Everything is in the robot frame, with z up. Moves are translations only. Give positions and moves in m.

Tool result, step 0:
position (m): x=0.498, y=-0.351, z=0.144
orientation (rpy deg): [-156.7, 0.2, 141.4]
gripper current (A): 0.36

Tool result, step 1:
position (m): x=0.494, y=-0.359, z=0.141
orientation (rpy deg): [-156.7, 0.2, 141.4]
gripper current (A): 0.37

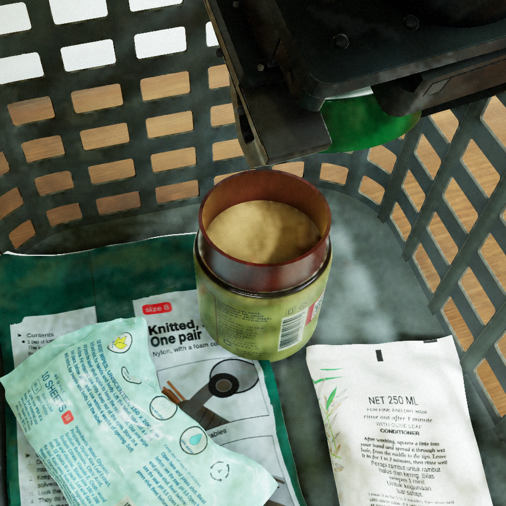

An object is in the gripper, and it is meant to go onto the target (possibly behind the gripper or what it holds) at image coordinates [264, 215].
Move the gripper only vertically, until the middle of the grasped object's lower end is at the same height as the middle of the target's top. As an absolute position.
x=0.494, y=-0.359, z=0.098
